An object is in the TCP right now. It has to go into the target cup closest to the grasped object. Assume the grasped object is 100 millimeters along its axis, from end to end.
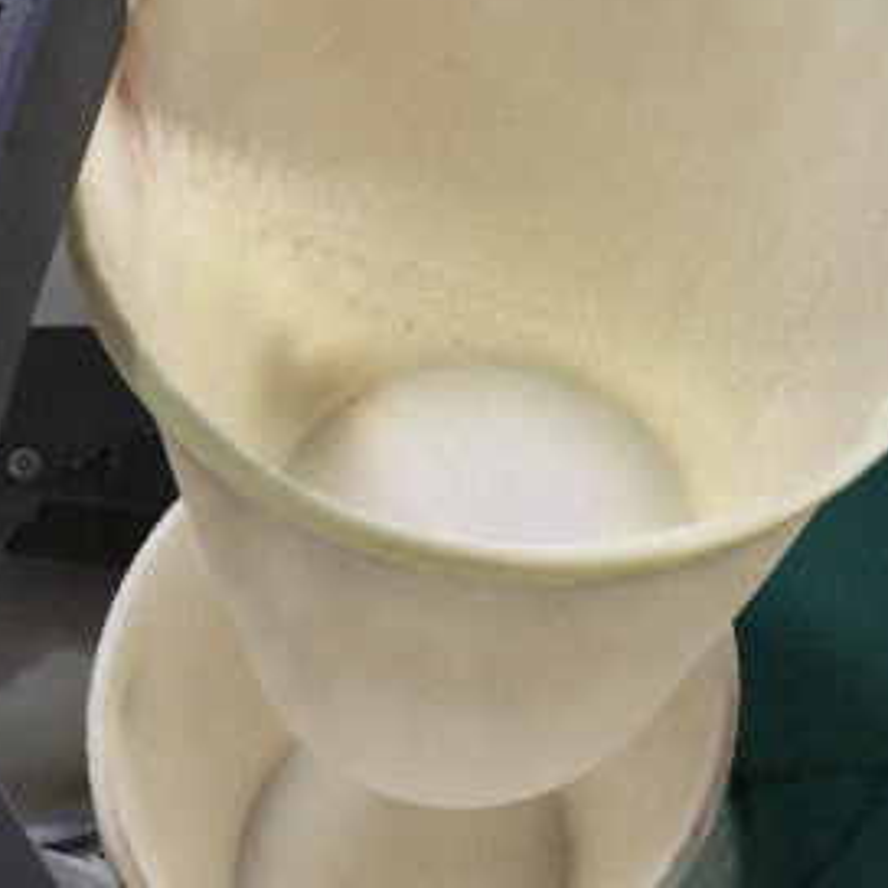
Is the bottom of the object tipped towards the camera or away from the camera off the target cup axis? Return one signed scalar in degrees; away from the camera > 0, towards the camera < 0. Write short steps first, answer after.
Bottom at [473, 580]
50 mm back along its center line: [506, 385]
If it were straight, that would be at [501, 410]
The difference has a component of 25.5 px away from the camera
At about 9.41 px/mm, that's 25.5 / 9.41 = 2.7 mm
Its upper end leans asin(2.7 / 50) = 3° that way, so its bottom points towards the camera
Answer: -3
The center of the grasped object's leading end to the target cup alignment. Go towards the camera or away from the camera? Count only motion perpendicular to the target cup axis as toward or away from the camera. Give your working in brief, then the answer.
Bottom at [473, 580], target cup at [423, 682]
Gap along the axis ≈ 26.1 mm
Pushed straight in, it lands at [461, 651]
Its miss has a component of 34.9 px away from the camera
Scale that way ≈ 8.14 px/mm
Offset = 34.9 / 8.14 = 4.3 mm
Answer: towards
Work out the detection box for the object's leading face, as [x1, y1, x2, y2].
[242, 376, 694, 810]
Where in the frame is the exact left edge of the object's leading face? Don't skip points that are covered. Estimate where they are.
[246, 557]
